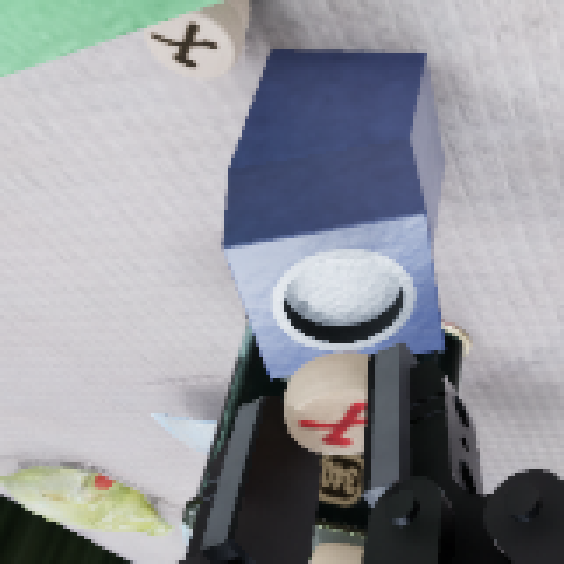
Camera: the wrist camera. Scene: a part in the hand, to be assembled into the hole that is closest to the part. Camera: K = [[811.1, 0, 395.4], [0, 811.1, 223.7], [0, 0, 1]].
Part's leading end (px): (343,384)
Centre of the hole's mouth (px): (344,302)
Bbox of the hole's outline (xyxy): [283, 257, 404, 343]
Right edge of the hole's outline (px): (404,297)
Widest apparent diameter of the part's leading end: 114 px
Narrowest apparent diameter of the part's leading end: 68 px
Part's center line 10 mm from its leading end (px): (346,425)
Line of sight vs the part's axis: 54 deg
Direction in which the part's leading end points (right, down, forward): [-0.11, -0.68, 0.73]
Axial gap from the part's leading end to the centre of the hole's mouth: 27.1 mm
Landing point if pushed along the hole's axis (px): (336,292)
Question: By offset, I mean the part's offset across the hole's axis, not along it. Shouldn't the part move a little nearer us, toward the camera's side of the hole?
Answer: No
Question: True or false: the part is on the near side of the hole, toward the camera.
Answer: True
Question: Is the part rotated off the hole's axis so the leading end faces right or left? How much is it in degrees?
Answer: 0 deg
